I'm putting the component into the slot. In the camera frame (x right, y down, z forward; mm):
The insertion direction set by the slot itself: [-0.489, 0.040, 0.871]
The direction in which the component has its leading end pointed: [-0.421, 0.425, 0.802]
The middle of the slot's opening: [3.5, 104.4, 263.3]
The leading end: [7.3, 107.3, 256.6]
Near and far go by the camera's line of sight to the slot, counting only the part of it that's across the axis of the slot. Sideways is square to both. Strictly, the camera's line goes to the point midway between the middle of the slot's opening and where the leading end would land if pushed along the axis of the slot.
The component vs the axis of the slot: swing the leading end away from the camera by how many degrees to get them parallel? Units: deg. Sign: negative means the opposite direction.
-15.2
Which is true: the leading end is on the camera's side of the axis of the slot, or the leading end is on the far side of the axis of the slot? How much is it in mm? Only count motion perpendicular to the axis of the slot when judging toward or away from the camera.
2 mm to the far side
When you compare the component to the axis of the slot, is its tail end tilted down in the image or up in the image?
up
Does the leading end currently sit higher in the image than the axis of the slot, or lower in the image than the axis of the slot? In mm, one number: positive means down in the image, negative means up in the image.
3
